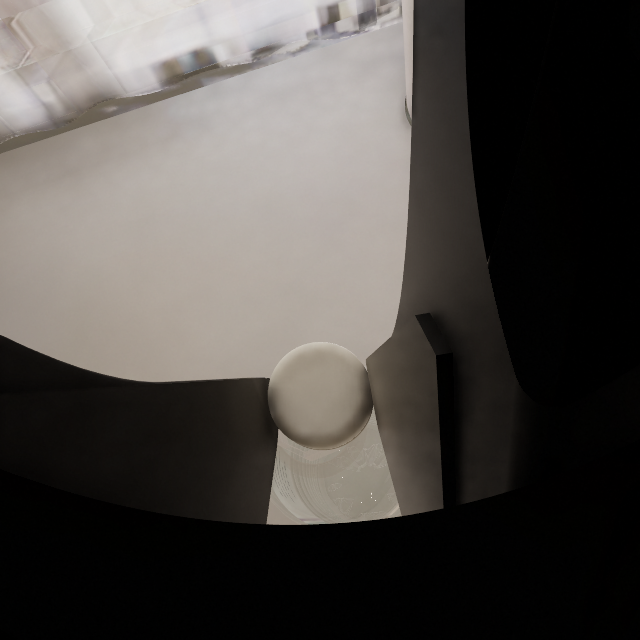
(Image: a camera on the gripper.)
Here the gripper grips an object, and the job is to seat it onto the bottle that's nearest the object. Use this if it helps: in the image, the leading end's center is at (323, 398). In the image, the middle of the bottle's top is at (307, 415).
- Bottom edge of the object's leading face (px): (324, 450)
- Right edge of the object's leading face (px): (373, 396)
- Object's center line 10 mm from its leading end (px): (318, 392)
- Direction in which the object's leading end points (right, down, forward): [0.13, 0.32, 0.94]
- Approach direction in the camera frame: [0.20, 0.41, 0.89]
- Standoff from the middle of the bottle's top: 3.1 mm
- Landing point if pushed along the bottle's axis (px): (325, 400)
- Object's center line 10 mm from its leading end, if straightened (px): (316, 388)
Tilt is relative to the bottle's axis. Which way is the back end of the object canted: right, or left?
It's canted right.
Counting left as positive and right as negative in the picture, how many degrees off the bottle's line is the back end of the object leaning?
-4°
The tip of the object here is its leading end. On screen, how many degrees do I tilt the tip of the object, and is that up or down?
6°, down
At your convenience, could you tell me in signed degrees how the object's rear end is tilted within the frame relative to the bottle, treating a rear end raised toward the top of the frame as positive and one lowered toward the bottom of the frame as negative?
-6°
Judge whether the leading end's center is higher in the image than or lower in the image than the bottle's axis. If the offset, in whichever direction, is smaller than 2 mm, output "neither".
Higher
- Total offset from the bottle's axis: 6.8 mm
